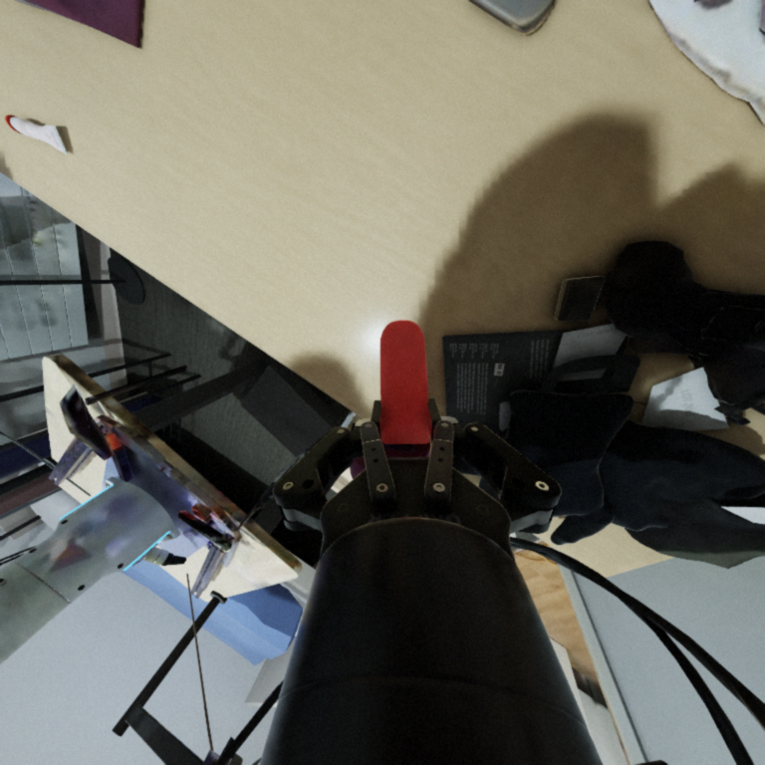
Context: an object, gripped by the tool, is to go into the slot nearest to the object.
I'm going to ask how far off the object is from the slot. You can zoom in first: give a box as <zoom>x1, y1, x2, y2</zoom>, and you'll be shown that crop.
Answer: <zoom>270, 270, 480, 480</zoom>
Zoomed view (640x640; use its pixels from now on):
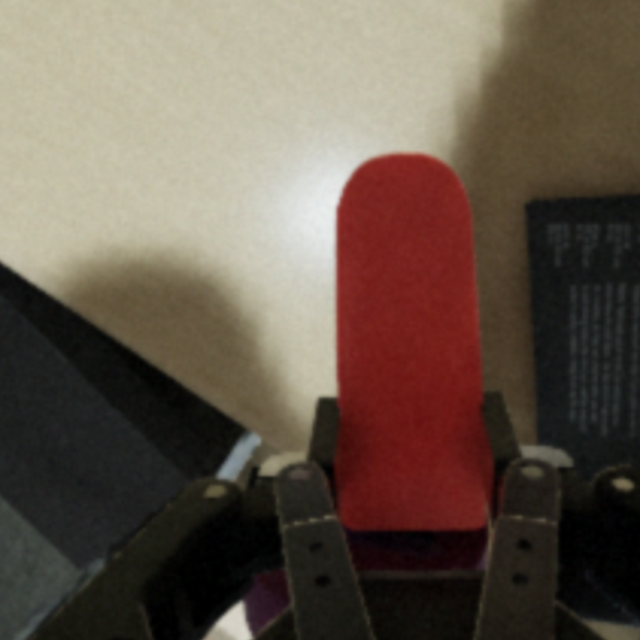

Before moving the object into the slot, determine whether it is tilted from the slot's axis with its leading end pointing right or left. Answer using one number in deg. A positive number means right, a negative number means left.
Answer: 1

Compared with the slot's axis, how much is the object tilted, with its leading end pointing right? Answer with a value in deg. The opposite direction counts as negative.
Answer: 1

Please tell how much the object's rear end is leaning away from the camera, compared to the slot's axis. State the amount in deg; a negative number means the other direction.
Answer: 6

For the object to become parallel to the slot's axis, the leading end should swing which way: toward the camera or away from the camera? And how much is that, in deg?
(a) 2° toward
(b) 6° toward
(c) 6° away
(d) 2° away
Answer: c

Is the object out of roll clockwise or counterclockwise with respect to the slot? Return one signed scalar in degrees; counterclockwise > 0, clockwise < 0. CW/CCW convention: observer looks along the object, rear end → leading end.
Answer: 13

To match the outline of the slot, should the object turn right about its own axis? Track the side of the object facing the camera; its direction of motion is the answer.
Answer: No

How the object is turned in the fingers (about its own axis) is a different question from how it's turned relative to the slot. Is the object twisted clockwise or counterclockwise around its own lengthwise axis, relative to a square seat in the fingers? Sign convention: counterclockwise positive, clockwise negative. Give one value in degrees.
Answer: -1
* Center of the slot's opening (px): (360, 515)
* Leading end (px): (413, 514)
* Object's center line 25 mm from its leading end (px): (411, 440)
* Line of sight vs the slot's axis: 51°
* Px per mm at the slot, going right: 3.2
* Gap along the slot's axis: 3.2 mm
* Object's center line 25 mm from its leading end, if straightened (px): (413, 444)
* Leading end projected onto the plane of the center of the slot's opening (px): (413, 522)
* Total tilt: 6°
